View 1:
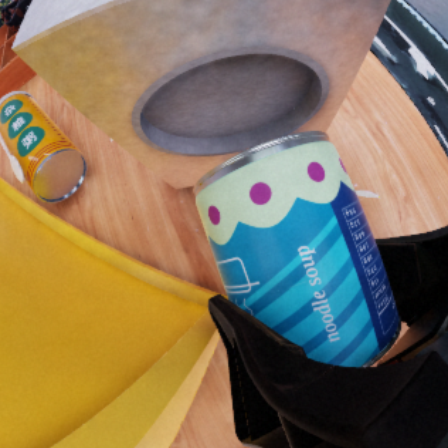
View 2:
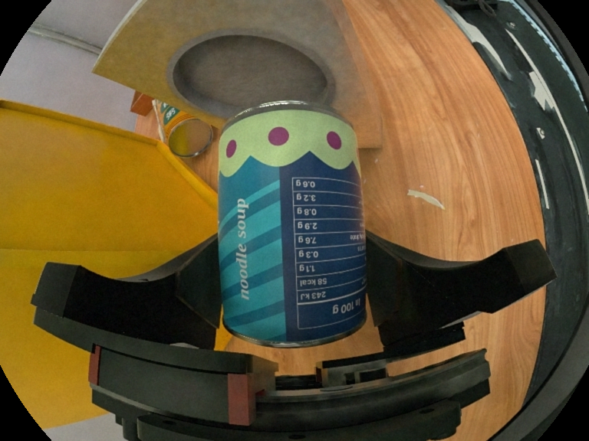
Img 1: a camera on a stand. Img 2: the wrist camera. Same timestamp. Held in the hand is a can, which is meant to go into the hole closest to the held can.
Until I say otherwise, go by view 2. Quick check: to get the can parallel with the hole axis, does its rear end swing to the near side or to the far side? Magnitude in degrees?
4° to the far side
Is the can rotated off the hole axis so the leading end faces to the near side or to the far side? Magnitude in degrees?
4° to the far side
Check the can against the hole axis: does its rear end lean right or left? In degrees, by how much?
7° right
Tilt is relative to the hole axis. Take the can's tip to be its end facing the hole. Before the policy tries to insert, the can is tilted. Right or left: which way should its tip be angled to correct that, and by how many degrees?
Right, 7 degrees
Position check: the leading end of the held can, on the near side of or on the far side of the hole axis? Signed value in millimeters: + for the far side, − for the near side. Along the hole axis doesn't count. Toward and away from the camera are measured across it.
19.9
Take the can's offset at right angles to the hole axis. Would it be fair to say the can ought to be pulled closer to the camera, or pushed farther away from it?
pulled
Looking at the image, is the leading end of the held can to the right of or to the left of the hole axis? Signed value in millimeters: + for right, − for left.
27.6
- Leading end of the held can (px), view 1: (262, 168)
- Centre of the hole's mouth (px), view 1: (234, 117)
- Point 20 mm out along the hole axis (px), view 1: (242, 155)
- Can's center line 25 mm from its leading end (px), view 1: (278, 208)
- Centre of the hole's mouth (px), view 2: (248, 89)
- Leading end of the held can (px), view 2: (287, 136)
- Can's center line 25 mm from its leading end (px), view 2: (288, 173)
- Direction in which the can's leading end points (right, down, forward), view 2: [-0.04, -1.00, 0.07]
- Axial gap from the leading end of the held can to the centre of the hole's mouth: 18.8 mm
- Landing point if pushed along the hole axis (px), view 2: (290, 111)
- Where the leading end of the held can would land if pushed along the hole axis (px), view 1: (254, 138)
